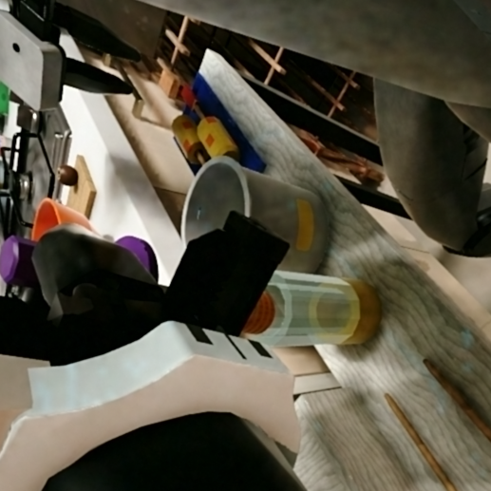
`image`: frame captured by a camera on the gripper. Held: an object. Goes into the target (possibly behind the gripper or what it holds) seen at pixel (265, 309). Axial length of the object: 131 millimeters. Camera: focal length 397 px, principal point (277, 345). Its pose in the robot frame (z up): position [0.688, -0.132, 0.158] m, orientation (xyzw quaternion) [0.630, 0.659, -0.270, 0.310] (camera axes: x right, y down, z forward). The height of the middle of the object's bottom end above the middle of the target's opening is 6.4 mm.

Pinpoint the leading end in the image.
(261, 313)
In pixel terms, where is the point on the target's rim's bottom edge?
(264, 337)
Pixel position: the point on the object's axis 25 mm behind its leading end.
(231, 307)
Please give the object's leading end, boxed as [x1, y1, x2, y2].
[246, 294, 276, 332]
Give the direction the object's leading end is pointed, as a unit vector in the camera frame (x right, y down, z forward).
[0.61, 0.07, 0.79]
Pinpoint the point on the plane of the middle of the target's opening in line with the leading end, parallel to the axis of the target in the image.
(269, 313)
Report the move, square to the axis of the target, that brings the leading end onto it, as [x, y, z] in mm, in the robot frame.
[-2.8, -3.6, 0.0]
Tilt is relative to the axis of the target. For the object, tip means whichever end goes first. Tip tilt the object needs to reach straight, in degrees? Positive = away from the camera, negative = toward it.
-10°
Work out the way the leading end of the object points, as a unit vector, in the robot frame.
[0.12, -0.18, -0.98]
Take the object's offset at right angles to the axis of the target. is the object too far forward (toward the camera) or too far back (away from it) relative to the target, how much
too far forward, 4 mm
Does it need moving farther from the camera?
Yes.
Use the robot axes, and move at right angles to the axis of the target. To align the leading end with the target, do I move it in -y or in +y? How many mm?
4 mm -y
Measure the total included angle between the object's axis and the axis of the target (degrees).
12
